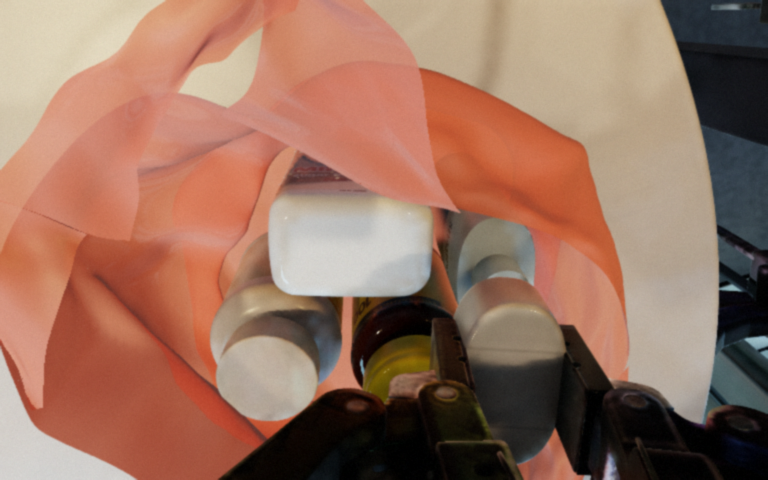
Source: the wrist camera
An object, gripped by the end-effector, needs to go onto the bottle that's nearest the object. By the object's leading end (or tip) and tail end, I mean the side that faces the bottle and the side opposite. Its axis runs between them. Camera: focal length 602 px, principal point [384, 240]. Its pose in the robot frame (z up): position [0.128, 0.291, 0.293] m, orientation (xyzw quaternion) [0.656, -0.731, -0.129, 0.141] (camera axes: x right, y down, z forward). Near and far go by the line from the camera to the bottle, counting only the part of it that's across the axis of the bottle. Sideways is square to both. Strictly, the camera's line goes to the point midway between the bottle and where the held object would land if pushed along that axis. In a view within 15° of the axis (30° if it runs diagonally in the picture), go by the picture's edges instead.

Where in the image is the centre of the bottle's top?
[505, 295]

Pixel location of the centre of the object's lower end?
[497, 352]

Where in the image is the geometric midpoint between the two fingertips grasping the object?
[498, 354]

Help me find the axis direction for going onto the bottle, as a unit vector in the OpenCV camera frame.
[-0.04, -0.37, 0.93]

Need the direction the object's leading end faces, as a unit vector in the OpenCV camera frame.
[0.02, -0.26, 0.96]

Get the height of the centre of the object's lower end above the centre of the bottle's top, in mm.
34.3

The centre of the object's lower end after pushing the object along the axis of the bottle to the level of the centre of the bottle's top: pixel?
[475, 297]

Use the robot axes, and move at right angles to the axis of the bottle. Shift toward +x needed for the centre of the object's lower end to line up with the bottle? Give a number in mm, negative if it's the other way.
-0.5

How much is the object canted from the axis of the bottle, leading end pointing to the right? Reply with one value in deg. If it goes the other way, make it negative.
0

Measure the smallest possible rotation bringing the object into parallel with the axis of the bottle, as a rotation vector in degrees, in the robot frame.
[2, -7, 0]

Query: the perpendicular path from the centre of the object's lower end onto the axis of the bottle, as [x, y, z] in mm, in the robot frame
[-0.5, -9.9, 0.0]

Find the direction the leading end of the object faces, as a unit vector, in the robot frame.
[-0.12, -0.04, -0.99]

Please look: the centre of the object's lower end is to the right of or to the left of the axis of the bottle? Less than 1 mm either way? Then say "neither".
left

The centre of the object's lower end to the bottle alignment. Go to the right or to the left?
right

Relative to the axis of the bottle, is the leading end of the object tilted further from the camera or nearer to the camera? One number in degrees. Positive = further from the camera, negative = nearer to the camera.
7

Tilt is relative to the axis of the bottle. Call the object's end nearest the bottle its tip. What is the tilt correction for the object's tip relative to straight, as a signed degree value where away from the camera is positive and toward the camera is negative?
-7°
